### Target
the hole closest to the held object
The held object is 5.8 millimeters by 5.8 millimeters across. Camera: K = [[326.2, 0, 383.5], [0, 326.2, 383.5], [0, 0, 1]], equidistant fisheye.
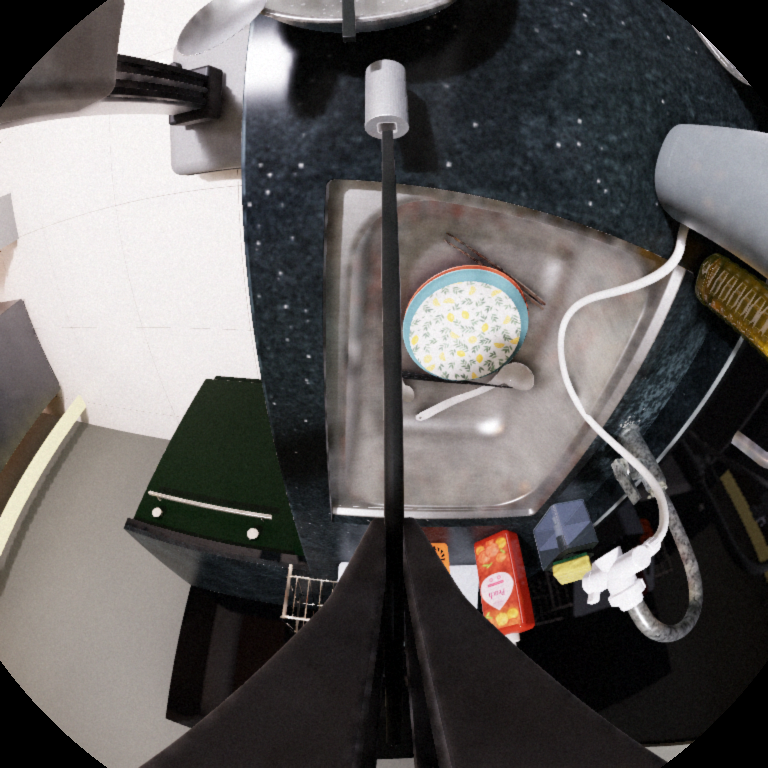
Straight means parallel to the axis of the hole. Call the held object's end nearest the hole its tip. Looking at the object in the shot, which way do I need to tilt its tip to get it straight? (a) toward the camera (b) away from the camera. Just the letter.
a

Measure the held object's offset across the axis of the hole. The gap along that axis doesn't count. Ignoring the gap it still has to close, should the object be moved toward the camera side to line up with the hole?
No
